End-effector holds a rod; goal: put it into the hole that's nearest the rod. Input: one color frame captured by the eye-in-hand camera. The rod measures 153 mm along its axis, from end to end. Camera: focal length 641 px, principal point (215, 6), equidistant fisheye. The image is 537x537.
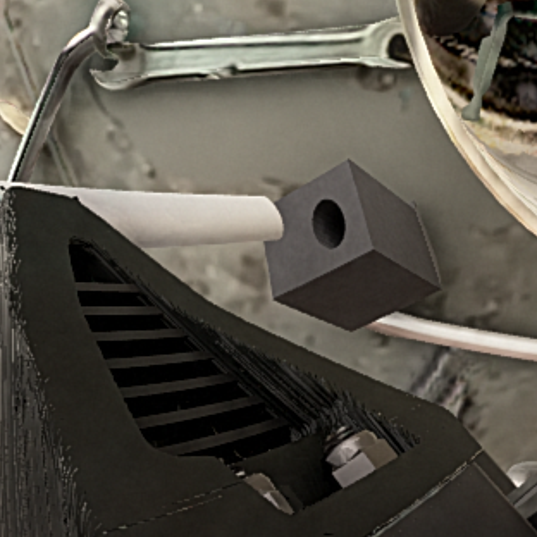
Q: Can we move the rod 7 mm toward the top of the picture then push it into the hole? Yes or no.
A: No. Tilt the rod's rear end 16° toward the top of the picture and 17° away from the viewer, pivoting on its leading end. Then make that move, and guide it straight in.
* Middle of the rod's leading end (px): (270, 217)
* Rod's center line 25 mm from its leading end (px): (214, 219)
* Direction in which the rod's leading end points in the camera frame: [0.60, 0.25, 0.76]
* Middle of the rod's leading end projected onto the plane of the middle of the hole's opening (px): (313, 242)
